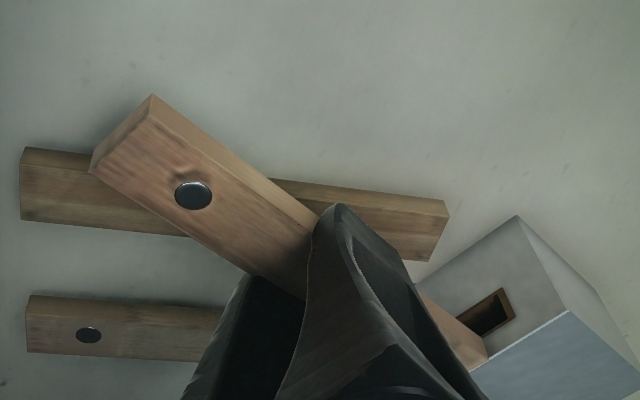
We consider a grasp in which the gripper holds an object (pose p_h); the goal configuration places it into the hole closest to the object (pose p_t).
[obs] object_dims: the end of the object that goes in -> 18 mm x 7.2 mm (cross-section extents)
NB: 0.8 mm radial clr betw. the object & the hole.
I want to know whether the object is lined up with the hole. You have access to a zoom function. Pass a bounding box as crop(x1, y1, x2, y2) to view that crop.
crop(390, 250, 540, 400)
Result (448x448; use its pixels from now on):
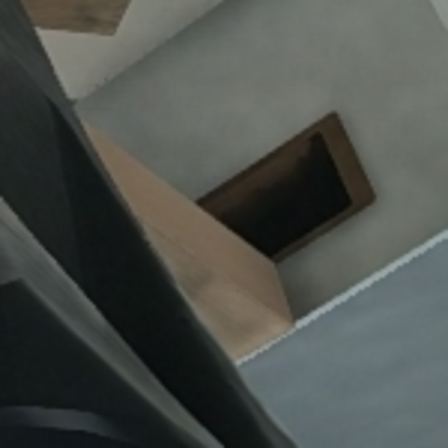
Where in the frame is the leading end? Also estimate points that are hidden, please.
(203, 341)
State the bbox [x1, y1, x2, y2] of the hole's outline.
[149, 130, 353, 317]
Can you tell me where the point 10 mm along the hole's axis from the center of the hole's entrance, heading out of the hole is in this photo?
(185, 177)
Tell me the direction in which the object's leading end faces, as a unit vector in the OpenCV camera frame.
[0.68, 0.51, 0.53]
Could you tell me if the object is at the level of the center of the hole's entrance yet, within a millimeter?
yes
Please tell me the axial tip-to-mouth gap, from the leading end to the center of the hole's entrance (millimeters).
0.7 mm
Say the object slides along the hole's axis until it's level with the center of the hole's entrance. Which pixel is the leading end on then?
(207, 344)
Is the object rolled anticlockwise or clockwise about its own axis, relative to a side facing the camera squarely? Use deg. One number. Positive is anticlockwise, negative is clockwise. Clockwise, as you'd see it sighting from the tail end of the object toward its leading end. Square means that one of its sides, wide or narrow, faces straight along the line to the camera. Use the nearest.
-34
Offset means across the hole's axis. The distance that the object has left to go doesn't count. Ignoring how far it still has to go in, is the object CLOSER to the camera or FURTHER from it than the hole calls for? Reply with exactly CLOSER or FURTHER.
CLOSER
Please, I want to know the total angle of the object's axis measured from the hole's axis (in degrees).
0 degrees
